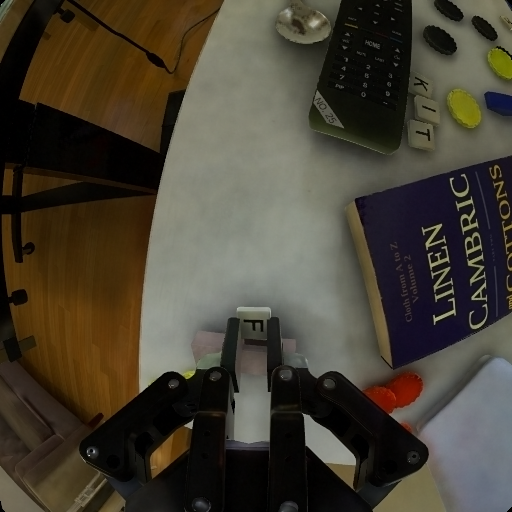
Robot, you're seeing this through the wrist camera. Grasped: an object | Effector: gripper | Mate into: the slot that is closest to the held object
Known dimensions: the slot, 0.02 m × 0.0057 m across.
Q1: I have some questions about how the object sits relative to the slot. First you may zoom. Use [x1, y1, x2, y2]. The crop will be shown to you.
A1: [210, 290, 310, 390]
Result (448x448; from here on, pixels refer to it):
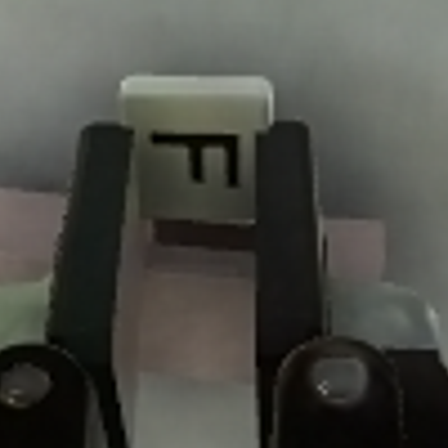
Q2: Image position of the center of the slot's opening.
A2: (217, 235)
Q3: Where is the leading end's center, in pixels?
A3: (199, 213)
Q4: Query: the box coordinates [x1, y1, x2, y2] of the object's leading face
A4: [126, 201, 272, 225]
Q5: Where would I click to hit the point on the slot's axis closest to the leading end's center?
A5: (215, 185)
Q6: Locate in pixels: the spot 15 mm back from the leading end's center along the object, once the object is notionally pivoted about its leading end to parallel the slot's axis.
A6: (194, 123)
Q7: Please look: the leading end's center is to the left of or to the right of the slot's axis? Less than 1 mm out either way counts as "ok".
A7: left
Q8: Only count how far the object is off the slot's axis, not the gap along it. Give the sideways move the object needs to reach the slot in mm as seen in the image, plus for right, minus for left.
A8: +2 mm
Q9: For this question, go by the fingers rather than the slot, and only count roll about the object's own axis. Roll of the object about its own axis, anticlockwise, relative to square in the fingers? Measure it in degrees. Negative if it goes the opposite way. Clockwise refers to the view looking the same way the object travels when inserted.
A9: -4.8
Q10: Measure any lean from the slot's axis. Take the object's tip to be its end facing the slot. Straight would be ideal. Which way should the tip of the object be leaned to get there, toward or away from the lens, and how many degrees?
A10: Away from the lens, 8.3°
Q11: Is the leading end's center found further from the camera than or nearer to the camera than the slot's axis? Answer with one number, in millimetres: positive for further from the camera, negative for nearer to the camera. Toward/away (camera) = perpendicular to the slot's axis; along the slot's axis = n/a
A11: -6
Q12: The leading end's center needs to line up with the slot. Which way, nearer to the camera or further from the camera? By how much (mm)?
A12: further, 6 mm
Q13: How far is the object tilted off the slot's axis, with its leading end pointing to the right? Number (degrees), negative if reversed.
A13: -0.5
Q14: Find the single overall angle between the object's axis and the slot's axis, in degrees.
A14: 8.3°
